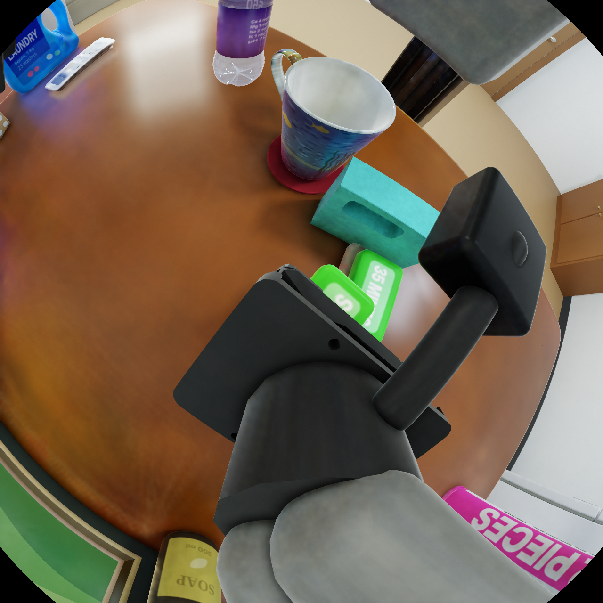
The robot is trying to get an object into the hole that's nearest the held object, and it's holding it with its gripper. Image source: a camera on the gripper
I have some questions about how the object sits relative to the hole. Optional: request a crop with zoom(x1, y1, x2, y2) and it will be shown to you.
zoom(270, 140, 440, 310)
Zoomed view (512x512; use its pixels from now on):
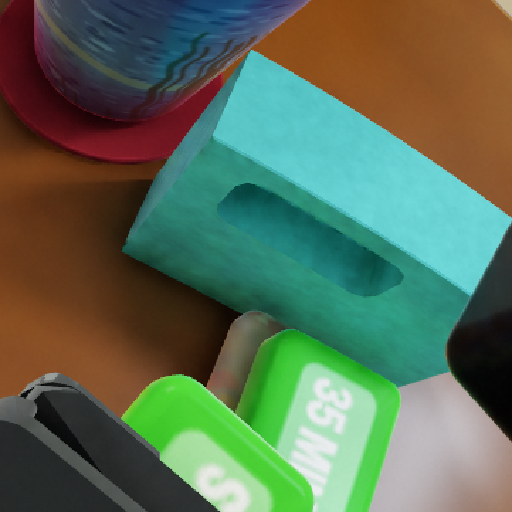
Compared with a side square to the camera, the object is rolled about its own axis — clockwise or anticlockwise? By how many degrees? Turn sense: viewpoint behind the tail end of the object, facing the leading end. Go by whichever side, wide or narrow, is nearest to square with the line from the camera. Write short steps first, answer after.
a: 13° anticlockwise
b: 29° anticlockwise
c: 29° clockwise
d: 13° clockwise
Across its leading end, its midline runs from (180, 371) to (310, 486)
Square to the camera, that would run from (178, 373) to (316, 486)
So it's rolled about 13° clockwise
=> d
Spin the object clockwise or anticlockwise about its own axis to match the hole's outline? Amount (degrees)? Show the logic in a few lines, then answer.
Across its leading end, its midline runs from (180, 371) to (310, 486)
Matched to the hole, that would run from (181, 370) to (309, 486)
So it's rolled about 2° anticlockwise
=> Clockwise, 2°
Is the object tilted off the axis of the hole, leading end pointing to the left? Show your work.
Leading end at (247, 429)
10 mm back along its center line: (221, 462)
If it were straight, that would be at (233, 467)
The difference has a component of 13.1 px to the left
At about 4.22 px/mm, that's 13.1 / 4.22 = 3.1 mm
Its tail end leans asin(3.1 / 10) = 18° that way, so its leading end points to the right
=> No
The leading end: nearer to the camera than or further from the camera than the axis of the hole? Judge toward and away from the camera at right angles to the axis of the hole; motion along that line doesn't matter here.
Nearer
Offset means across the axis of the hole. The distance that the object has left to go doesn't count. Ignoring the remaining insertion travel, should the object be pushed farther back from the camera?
Yes.
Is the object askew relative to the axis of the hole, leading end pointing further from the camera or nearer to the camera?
Nearer
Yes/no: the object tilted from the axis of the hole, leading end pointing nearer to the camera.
Yes
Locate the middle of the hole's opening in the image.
(310, 243)
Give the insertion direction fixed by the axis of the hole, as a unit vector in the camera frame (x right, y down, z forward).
[0.38, -0.91, 0.16]
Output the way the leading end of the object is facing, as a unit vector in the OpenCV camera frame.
[0.64, -0.77, -0.01]
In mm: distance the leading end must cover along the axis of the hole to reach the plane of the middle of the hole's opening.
60.7 mm
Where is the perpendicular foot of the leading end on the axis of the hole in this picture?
(238, 440)
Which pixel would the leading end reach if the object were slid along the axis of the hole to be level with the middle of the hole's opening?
(321, 225)
